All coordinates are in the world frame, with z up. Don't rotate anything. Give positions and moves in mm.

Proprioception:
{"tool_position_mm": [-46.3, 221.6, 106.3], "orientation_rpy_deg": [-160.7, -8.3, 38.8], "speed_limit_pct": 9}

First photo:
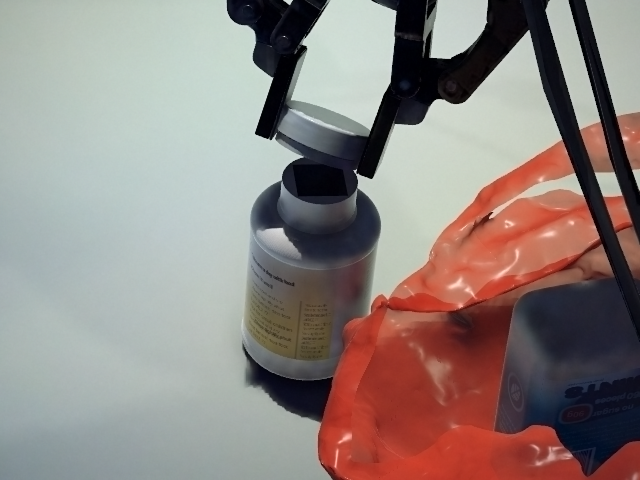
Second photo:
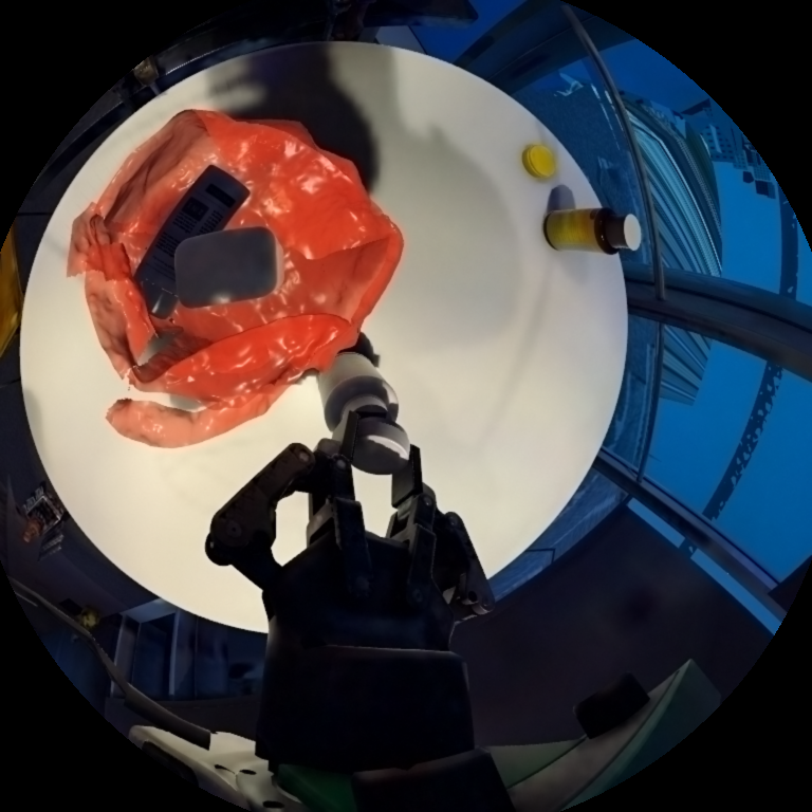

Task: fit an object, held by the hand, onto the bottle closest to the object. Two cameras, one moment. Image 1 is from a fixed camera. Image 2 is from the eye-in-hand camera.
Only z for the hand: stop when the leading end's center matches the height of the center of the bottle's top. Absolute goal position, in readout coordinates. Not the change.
[-46.3, 221.6, 91.5]
